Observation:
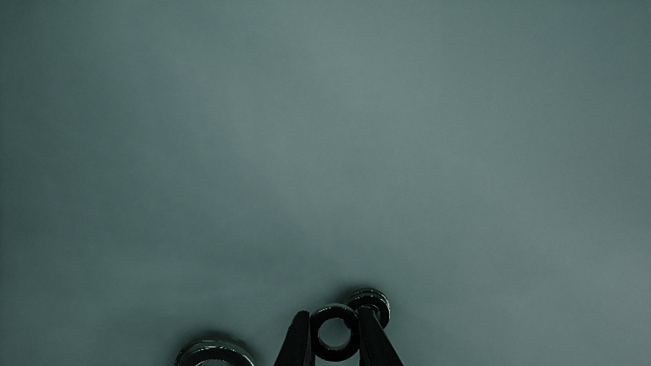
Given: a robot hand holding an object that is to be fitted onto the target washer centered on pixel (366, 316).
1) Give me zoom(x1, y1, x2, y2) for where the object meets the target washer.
zoom(230, 186, 410, 366)
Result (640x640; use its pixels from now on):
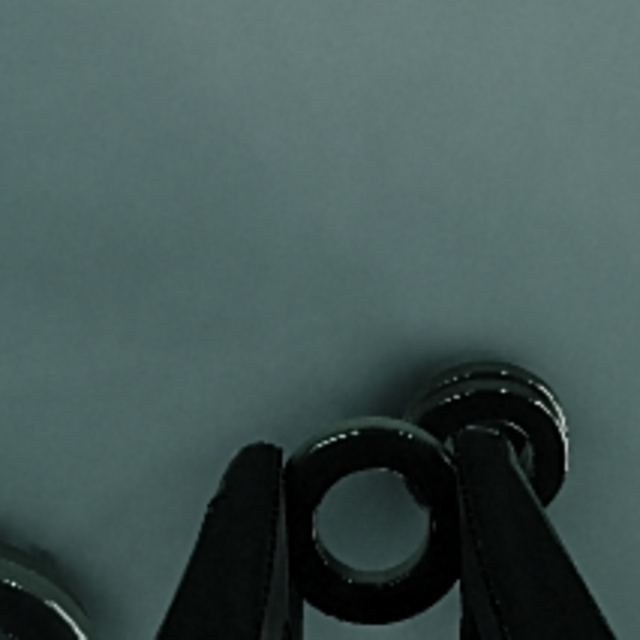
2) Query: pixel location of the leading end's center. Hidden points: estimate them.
(371, 515)
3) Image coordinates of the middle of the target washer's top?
(486, 463)
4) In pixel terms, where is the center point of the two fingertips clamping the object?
(370, 479)
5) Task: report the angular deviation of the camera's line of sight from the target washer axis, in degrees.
41
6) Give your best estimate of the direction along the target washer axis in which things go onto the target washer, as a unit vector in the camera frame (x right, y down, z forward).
[-0.01, -0.24, 0.97]
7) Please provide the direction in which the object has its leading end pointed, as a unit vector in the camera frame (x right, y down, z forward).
[-0.01, -0.04, 1.00]
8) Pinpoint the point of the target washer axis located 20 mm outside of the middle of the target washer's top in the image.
(520, 615)
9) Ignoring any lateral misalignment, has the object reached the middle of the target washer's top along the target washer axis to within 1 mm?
no
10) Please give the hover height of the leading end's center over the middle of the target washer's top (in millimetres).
16.3
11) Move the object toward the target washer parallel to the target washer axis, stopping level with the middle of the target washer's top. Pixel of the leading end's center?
(365, 404)
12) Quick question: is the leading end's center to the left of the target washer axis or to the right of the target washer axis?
left
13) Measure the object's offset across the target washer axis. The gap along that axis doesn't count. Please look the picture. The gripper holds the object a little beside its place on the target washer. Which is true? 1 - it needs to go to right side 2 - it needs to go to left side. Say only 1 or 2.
1
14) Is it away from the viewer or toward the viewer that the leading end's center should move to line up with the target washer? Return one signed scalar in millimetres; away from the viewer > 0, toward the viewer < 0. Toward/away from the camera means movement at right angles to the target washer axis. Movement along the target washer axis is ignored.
10.0
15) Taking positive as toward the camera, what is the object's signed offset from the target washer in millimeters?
+10.0 mm
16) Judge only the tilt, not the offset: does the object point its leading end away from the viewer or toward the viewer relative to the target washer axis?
away
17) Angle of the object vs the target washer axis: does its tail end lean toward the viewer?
yes
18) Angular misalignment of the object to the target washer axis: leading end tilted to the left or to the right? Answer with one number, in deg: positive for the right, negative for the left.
-1
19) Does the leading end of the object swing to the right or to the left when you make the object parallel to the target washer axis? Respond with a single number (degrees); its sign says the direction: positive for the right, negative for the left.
1
